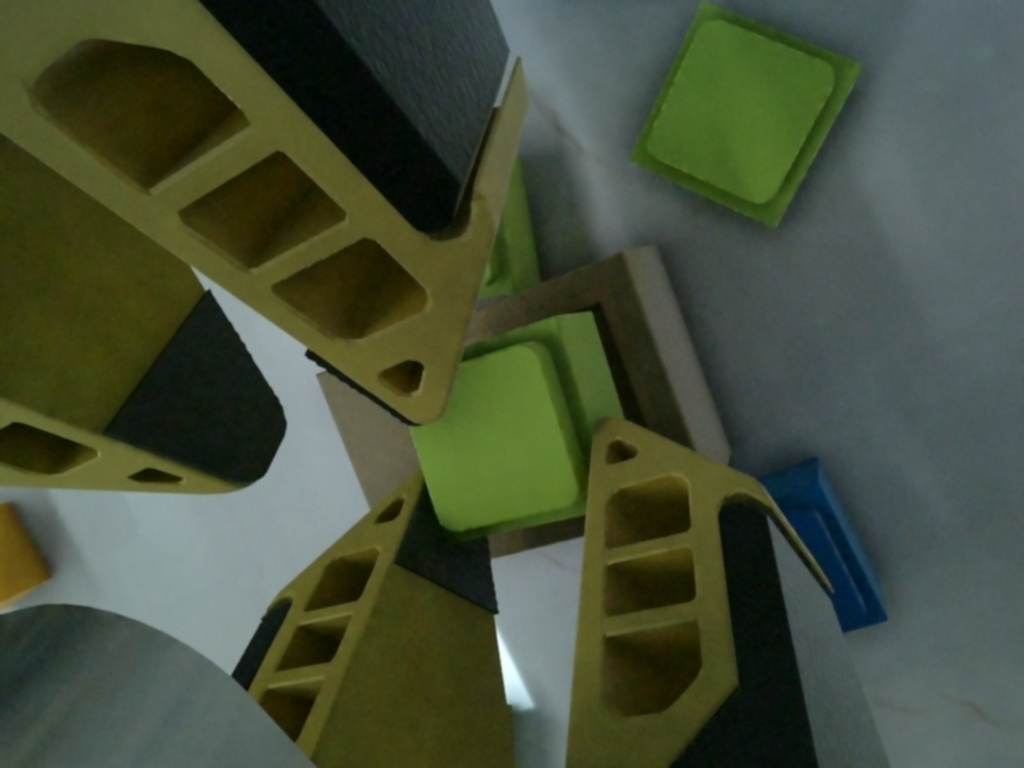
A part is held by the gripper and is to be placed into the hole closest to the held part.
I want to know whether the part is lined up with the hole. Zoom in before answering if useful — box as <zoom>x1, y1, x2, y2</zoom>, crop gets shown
<zoom>360, 250, 700, 590</zoom>
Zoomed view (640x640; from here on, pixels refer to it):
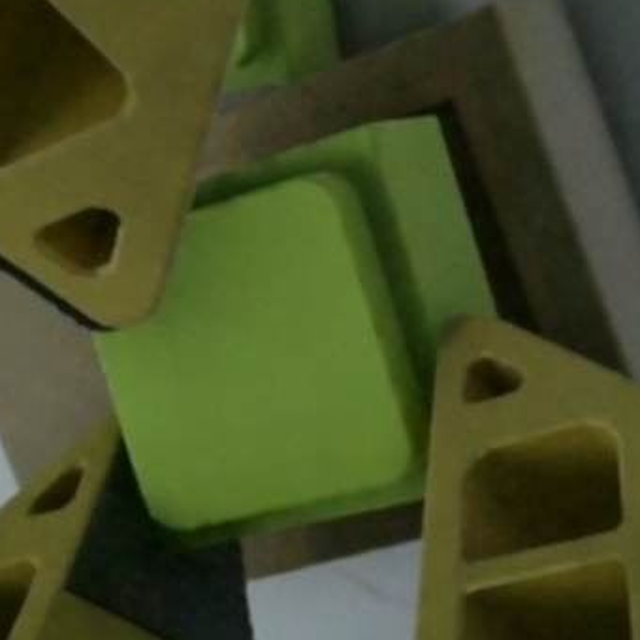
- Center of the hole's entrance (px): (366, 292)
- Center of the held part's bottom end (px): (338, 314)
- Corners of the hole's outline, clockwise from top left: (184, 198), (452, 97), (562, 392), (289, 468)
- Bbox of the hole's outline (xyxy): [184, 97, 562, 468]
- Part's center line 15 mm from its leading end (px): (278, 342)
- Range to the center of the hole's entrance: 15.2 cm
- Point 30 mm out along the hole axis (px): (264, 371)
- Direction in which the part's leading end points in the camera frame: [0.40, -0.13, 0.91]
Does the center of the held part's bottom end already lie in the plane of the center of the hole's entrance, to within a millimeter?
No
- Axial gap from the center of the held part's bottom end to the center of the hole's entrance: 10.0 mm
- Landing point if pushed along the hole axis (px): (368, 291)
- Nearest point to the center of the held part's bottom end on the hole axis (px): (336, 315)
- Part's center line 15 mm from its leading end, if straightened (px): (285, 355)
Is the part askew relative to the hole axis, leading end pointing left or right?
Right
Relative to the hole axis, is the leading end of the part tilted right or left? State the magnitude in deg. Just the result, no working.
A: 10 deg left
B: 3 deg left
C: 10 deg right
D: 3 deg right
D
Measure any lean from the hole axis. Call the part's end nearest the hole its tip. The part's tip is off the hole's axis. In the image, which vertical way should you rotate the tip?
Up
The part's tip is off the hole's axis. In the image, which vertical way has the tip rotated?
Down
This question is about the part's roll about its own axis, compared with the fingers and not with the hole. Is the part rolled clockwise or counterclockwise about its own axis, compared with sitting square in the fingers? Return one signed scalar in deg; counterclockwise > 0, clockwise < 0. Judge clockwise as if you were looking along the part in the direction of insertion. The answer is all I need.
-1
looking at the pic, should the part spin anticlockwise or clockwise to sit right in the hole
anticlockwise
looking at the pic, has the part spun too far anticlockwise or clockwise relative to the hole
clockwise
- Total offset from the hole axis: 0.1 mm
